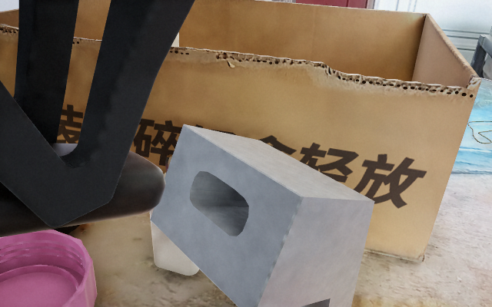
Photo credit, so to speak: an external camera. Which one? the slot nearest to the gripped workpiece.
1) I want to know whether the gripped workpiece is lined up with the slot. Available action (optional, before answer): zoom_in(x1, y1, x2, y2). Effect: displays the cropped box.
zoom_in(110, 80, 330, 300)
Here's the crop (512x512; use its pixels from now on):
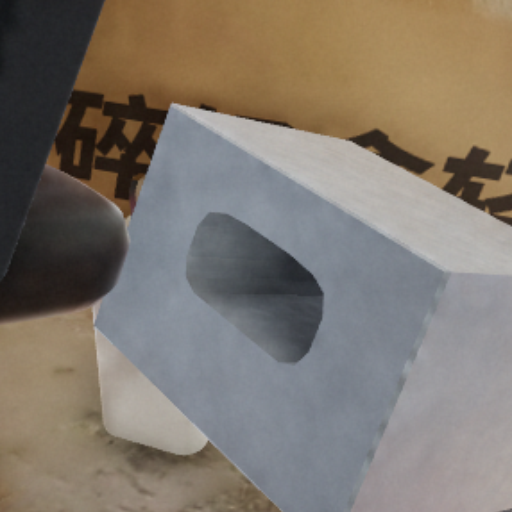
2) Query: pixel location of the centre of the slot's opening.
[250, 282]
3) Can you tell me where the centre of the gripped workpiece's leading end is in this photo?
[90, 222]
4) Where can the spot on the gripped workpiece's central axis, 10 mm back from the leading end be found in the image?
[26, 226]
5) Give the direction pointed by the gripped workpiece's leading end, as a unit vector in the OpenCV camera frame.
[0.57, 0.00, 0.82]
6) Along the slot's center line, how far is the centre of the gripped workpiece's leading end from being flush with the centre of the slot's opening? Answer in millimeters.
29.6 mm
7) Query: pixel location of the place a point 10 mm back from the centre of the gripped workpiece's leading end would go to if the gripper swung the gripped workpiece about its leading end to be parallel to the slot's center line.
[20, 216]
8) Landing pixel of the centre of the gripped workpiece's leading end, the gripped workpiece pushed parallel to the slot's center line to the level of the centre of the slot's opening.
[254, 237]
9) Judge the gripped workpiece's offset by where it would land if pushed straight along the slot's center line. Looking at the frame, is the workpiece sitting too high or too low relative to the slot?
Too high
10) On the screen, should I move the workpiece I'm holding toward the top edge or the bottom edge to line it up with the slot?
bottom
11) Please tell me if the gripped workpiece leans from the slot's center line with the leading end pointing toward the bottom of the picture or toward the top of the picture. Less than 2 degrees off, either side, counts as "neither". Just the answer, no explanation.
Up
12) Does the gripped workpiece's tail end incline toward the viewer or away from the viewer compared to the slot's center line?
Toward
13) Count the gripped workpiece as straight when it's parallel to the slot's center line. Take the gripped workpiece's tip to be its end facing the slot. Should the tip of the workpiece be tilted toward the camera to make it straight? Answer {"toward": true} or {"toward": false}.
{"toward": true}
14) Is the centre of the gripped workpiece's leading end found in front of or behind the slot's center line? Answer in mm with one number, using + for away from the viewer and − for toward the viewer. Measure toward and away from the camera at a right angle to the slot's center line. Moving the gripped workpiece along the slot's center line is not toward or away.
-0.3
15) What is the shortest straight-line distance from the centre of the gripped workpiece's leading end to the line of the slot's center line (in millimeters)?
7.0
